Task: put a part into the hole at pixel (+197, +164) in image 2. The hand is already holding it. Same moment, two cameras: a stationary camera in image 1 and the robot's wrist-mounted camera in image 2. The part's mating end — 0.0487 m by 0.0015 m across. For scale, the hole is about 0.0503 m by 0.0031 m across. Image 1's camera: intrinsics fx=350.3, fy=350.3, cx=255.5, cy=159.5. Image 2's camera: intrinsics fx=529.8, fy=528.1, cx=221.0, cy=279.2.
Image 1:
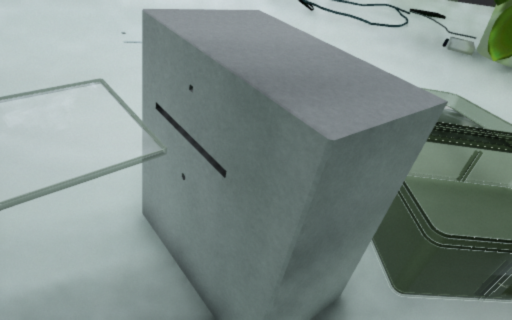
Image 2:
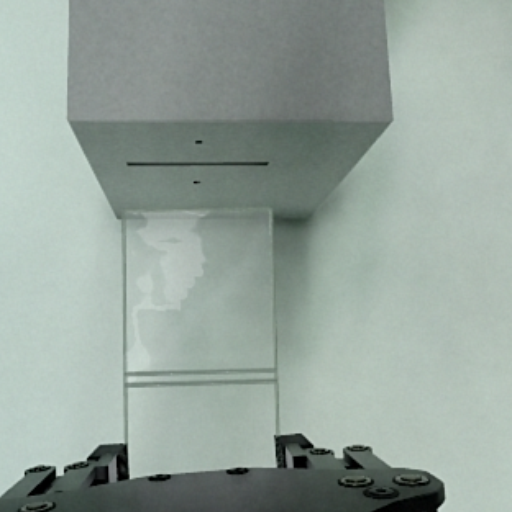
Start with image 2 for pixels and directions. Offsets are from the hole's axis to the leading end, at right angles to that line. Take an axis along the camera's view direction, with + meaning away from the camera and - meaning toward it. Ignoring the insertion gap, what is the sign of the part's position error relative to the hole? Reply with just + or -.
-

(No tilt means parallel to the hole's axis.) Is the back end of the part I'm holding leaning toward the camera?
No.

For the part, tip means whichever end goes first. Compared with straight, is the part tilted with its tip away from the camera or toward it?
It's tilted with its tip toward the camera.
